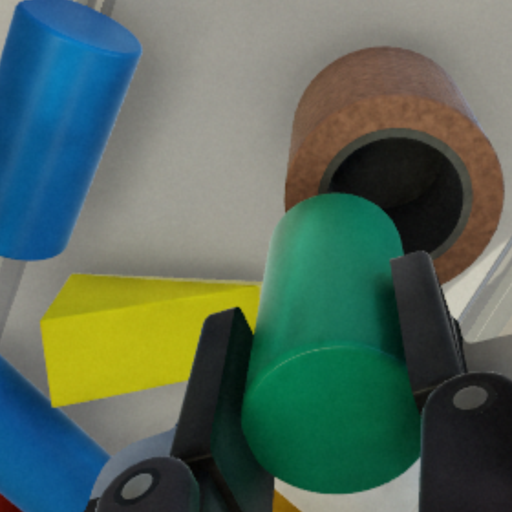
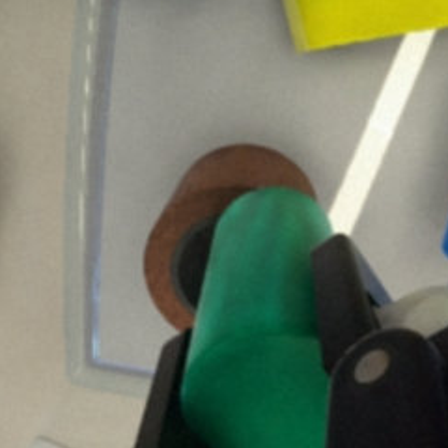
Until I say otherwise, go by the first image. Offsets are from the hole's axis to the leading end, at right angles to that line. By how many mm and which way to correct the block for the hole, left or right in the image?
14 mm right
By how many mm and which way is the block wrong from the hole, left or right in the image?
14 mm left
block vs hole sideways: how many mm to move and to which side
14 mm, right
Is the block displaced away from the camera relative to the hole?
Yes
